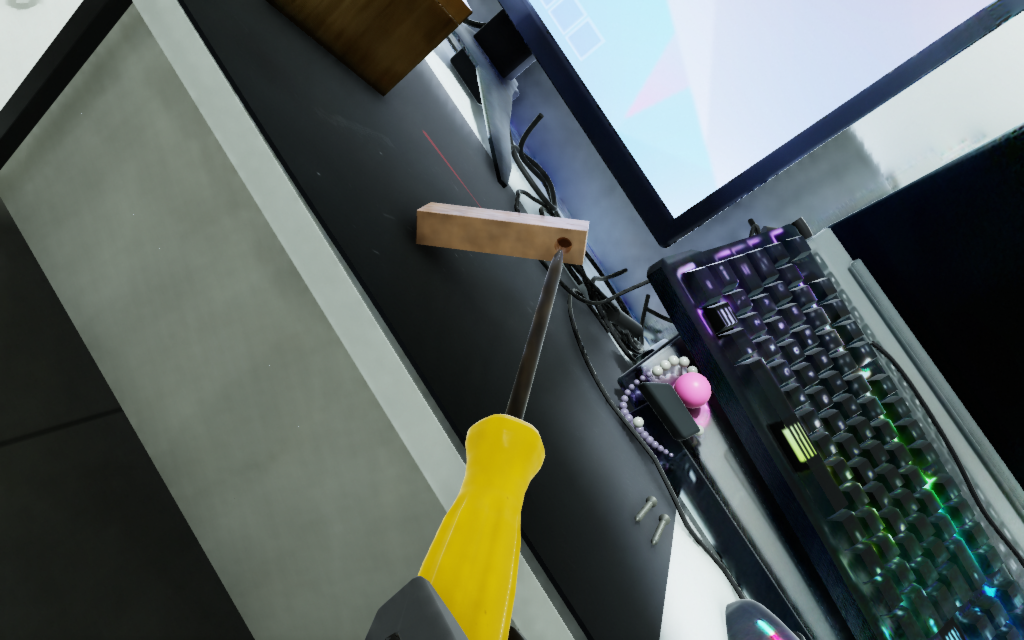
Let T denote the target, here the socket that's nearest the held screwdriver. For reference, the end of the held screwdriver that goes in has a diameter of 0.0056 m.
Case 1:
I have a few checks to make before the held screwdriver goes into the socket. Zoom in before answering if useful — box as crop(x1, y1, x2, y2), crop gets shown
crop(520, 200, 620, 300)
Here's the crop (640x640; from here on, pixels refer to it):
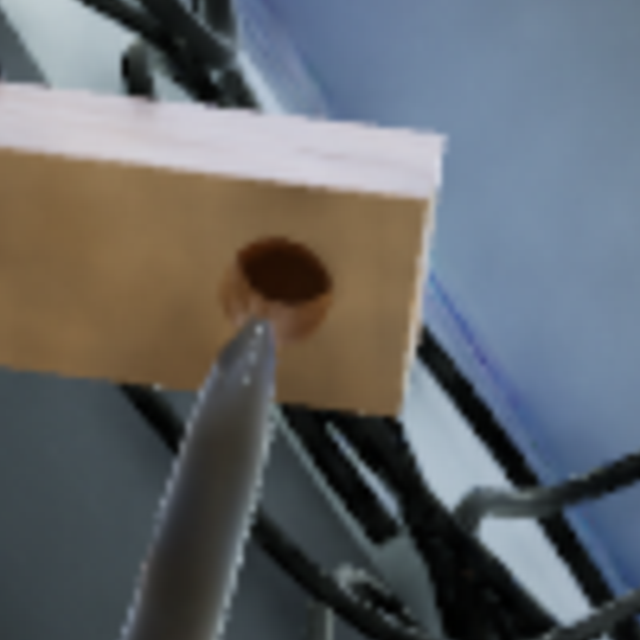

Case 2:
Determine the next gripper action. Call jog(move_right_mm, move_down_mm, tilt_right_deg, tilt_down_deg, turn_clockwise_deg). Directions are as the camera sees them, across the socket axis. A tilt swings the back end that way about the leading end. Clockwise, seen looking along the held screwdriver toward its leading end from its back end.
jog(0.1, 0.8, 3, -18, 0)
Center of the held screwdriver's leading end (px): (259, 323)
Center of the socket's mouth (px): (275, 293)
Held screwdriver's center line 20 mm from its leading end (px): (214, 480)
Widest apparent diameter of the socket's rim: 112 px
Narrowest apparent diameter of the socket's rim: 109 px
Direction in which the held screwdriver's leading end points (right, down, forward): [0.21, -0.62, 0.76]
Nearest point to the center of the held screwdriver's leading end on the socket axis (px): (260, 334)
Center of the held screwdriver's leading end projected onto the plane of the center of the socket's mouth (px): (275, 283)
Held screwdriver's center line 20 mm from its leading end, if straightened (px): (232, 394)
